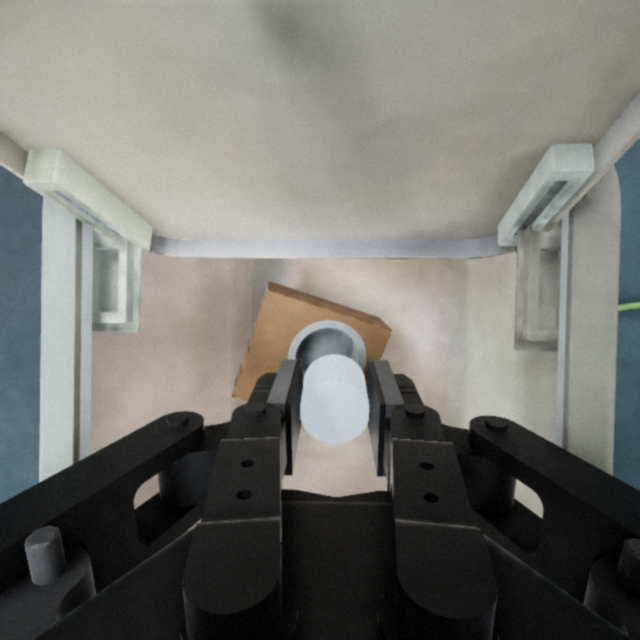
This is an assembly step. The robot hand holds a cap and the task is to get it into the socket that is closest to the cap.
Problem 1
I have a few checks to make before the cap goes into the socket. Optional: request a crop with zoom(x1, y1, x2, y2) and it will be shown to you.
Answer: zoom(250, 310, 390, 450)
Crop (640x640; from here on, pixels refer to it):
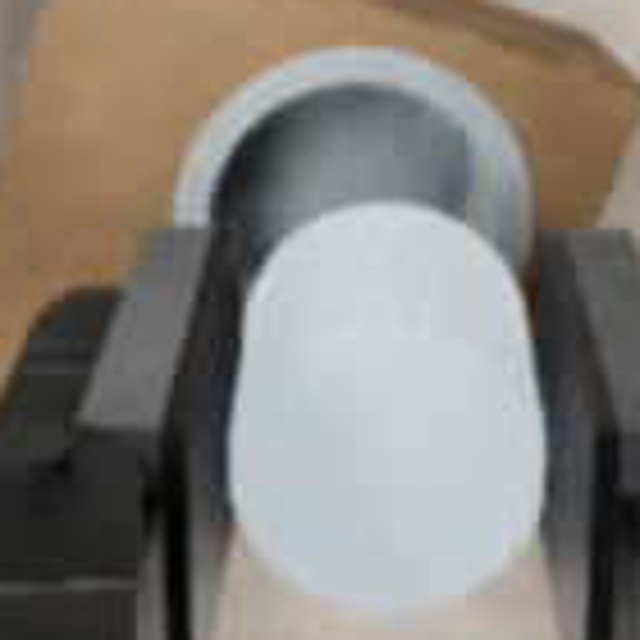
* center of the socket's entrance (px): (353, 222)
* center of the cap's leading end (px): (385, 333)
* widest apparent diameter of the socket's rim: 291 px
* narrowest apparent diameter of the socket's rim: 272 px
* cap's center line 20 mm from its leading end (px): (387, 447)
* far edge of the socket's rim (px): (400, 348)
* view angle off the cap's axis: 25°
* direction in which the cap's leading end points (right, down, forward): [0.02, -0.29, 0.96]
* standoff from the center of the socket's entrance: 22.3 mm
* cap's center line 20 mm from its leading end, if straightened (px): (422, 435)
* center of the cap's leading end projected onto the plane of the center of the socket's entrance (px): (352, 244)

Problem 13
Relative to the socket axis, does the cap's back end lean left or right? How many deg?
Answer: left, 8°

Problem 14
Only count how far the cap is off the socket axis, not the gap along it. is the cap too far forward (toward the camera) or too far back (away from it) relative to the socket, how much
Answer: too far back, 2.1 mm

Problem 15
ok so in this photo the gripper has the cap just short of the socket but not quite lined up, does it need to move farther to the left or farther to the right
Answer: farther to the right

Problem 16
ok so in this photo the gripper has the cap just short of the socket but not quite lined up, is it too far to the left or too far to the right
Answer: too far to the left
